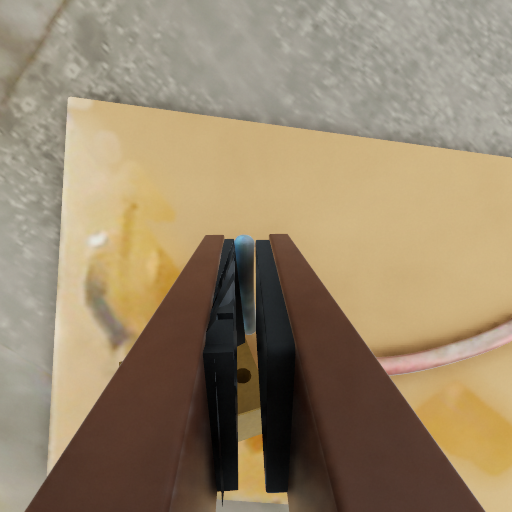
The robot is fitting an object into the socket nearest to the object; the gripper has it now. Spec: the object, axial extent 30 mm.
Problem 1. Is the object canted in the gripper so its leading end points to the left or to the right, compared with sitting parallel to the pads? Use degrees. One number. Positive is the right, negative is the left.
1

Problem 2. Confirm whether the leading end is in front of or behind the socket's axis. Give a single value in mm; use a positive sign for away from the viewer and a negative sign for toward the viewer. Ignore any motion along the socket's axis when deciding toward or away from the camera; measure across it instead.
-2

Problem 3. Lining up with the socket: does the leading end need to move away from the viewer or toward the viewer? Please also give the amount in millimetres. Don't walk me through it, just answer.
2 mm away

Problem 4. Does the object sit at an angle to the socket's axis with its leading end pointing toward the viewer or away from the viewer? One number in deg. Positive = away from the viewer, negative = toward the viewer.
-4

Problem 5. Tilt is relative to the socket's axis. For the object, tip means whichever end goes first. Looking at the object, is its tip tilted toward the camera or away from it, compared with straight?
toward
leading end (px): [248, 331]
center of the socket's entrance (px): [242, 375]
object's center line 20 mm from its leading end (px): [245, 273]
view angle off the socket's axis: 31°
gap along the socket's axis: 25 mm
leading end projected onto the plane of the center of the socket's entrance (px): [242, 380]
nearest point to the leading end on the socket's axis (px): [249, 326]
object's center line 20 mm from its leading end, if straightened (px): [256, 277]
